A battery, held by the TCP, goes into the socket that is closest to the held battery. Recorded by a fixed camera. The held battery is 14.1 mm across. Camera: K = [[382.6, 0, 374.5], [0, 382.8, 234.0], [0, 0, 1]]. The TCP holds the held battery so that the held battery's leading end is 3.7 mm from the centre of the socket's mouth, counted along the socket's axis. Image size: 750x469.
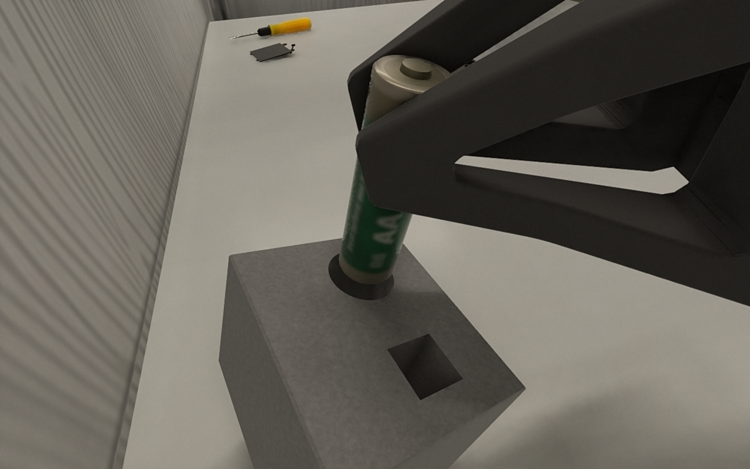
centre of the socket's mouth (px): (361, 274)
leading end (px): (366, 263)
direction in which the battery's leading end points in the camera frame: [-0.18, 0.69, 0.70]
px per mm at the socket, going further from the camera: 2.6
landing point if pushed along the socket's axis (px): (362, 273)
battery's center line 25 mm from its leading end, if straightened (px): (398, 180)
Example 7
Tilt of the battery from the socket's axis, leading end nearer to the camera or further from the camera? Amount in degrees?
10° further
